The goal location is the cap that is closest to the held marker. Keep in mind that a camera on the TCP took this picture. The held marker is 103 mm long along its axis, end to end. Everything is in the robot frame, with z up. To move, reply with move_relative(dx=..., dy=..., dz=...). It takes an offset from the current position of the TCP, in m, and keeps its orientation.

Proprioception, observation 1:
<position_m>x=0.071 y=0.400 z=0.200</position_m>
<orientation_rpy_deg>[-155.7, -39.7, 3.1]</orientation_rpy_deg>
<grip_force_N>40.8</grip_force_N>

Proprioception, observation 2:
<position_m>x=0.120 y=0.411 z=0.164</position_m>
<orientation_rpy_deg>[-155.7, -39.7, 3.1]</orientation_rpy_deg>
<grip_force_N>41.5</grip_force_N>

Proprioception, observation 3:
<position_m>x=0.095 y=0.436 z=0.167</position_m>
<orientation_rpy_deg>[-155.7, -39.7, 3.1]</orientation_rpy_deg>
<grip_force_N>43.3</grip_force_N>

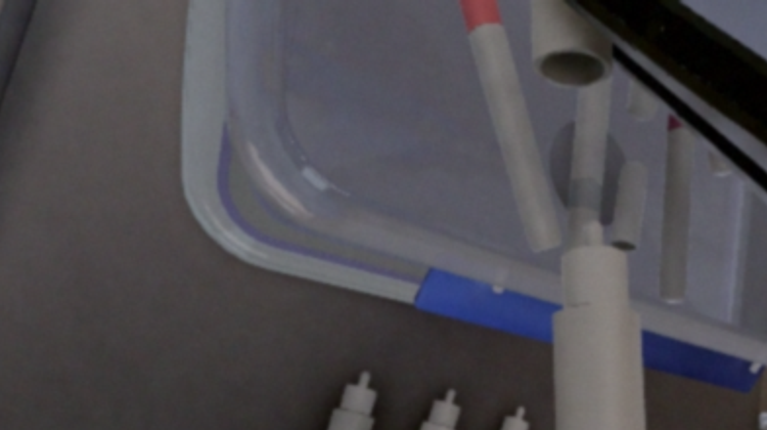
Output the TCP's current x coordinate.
0.095 m
